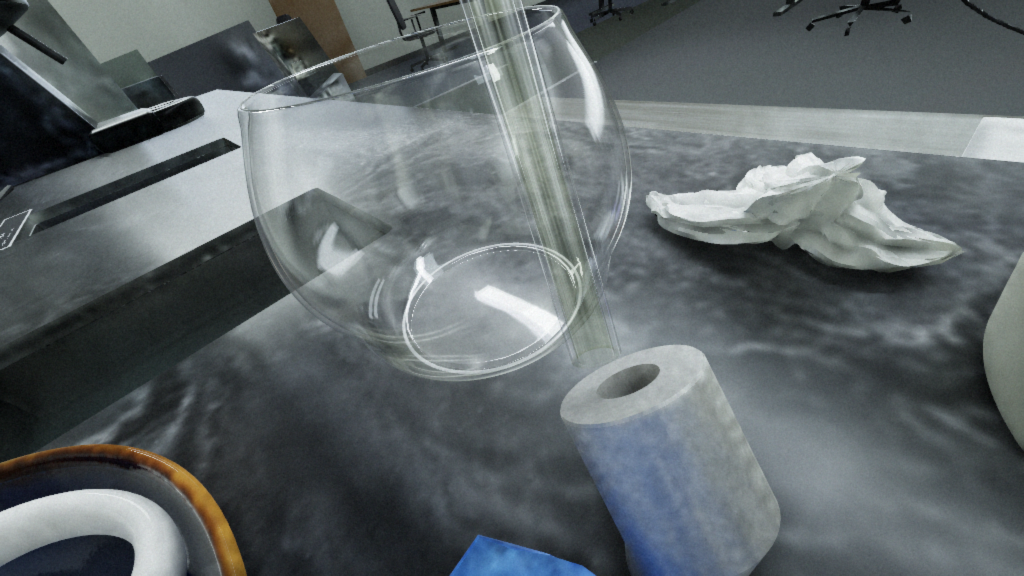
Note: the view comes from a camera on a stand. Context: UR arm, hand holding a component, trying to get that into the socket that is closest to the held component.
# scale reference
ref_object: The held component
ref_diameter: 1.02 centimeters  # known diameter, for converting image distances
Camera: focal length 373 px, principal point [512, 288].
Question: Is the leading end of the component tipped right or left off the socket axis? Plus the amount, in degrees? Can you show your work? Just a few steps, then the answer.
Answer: Leading end at [596, 357]
50 mm back along its center line: [521, 104]
If it were straight, that would be at [483, 133]
The difference has a component of 45.4 px right
At about 5.39 px/mm, that's 45.4 / 5.39 = 8.4 mm
Its tail end leans asin(8.4 / 50) = 10° that way, so its leading end points left
So: Left, 10 deg

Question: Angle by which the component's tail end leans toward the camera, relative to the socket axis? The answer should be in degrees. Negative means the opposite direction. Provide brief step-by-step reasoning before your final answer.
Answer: If it were straight, the component would be seen about 74° from end-on
It's seen about 66° from end-on
Its tail end leans 74 - 66 = 8° toward the camera, so its leading end points away from the camera
So: 8

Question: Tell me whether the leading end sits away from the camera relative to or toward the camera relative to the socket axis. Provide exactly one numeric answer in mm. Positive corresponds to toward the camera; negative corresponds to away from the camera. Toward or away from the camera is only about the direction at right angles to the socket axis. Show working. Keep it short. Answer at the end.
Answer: Leading end at [596, 357], socket at [627, 380]
Gap along the axis ≈ 7.3 mm
Pushed straight in, it lands at [612, 389]
Its miss has a component of 1.8 px toward the camera
Scale that way ≈ 1.87 px/mm
Offset = 1.8 / 1.87 = 1.0 mm
So: 1.0

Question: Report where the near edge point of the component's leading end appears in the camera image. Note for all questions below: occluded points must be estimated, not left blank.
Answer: [600, 367]

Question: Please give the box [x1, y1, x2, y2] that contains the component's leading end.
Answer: [571, 345, 621, 369]

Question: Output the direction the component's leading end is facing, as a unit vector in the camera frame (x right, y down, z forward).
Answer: [0.31, 0.94, 0.17]
